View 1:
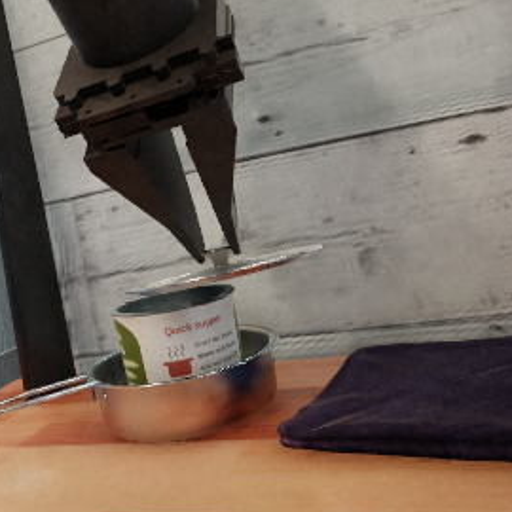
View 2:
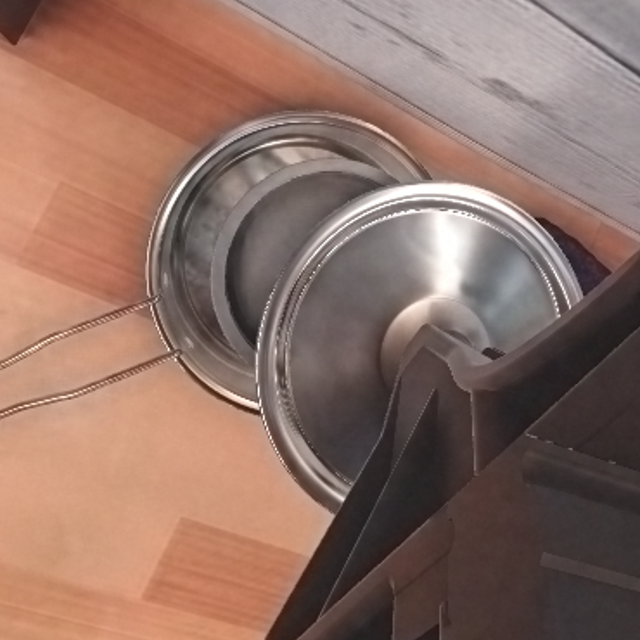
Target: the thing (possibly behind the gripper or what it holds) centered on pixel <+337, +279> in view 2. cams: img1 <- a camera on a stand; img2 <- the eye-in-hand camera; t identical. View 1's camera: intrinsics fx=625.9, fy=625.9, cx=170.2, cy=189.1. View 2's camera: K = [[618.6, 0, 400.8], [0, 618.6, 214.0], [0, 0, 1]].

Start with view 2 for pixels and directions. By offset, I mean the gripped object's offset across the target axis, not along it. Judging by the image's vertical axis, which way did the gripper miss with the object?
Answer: Down
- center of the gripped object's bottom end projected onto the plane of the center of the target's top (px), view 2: (421, 345)
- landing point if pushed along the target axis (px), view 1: (228, 293)
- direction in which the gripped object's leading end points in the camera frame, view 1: [0.24, 0.97, -0.10]
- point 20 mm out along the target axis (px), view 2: (353, 291)
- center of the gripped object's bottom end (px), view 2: (432, 353)
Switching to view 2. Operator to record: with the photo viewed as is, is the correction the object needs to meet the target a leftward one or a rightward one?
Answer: Leftward
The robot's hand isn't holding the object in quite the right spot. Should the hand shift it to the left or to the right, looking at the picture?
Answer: It should shift it to the left.
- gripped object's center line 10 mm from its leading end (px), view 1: (219, 255)
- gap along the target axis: 8.6 mm
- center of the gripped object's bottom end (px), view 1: (224, 275)
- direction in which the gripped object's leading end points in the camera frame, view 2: [-0.26, 0.04, 0.96]
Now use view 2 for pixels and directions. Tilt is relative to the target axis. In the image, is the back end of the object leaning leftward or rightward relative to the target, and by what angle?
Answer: Leftward, 2°
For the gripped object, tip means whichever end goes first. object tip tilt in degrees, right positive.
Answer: 2
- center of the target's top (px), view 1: (174, 298)
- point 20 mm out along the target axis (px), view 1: (166, 259)
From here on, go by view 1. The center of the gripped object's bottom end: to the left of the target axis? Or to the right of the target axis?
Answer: right
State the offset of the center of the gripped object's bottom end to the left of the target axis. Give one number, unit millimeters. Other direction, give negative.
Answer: -26.4
